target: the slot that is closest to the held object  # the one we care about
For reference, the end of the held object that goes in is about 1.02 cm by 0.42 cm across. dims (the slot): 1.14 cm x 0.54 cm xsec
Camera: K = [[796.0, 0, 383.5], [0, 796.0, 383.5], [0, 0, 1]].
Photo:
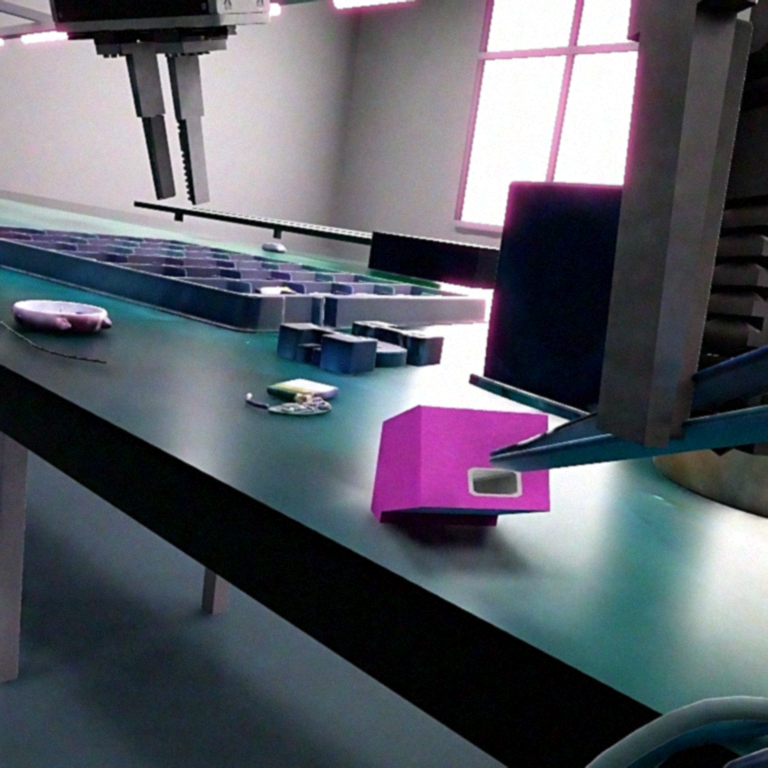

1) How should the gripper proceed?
Turn the held object 10° counterclockwise, as seen from its tail end. Move the held object 4.1 mm down in the image and 4.2 mm farther from the camera. Then slide it straight in.

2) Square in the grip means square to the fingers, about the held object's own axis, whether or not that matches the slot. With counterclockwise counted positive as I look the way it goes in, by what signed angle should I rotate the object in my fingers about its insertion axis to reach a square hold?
9°

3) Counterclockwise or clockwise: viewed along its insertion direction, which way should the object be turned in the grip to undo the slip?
It should be turned counterclockwise in the grip.
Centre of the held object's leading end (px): [503, 462]
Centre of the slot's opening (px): [495, 482]
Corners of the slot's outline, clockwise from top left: [472, 469], [517, 471], [517, 494], [472, 493]
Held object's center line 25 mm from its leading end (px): [560, 448]
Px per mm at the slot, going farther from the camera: 3.9
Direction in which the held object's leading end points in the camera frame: [-0.29, 0.19, 0.94]
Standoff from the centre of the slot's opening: 14.7 mm
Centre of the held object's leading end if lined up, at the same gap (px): [524, 477]
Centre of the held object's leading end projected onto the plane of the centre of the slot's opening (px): [475, 467]
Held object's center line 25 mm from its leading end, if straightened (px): [562, 449]
